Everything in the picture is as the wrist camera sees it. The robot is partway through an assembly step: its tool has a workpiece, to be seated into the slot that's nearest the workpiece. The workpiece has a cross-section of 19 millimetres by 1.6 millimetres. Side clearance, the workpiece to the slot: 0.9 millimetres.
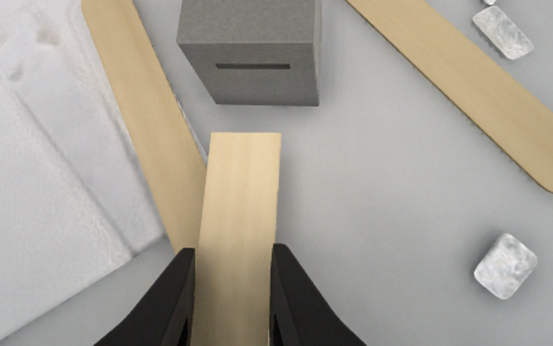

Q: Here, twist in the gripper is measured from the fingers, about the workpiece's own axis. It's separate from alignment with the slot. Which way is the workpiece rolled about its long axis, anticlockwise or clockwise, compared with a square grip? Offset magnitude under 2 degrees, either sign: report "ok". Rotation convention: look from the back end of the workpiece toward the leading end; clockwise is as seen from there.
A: Anticlockwise
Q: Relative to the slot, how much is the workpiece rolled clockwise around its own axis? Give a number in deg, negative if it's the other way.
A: -4
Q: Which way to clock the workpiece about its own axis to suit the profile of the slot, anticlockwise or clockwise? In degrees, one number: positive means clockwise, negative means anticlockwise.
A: +4
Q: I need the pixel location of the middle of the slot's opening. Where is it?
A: [252, 66]
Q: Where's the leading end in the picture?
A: [245, 133]
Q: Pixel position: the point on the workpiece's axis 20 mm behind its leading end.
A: [239, 208]
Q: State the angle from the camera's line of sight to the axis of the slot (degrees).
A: 65
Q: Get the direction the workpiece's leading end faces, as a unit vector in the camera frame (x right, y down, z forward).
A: [0.08, -0.94, 0.34]
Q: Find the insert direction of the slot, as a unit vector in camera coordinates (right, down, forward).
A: [0.09, -0.94, 0.34]
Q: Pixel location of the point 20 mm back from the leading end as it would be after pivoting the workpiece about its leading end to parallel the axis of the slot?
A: [239, 208]
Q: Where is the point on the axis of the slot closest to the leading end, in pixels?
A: [247, 131]
